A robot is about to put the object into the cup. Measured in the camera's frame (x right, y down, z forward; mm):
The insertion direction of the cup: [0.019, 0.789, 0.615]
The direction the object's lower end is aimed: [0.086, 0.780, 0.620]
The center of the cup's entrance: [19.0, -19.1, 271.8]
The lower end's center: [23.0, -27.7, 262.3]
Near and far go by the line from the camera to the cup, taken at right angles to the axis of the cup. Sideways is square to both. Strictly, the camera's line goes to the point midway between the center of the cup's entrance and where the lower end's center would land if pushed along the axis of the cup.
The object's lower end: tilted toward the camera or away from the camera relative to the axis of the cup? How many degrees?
Away, 0.9°
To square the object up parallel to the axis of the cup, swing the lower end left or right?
Left
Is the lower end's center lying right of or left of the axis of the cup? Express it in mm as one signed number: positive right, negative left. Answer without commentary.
4
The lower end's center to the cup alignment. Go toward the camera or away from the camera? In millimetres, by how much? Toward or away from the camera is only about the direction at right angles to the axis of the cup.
Away, 2 mm
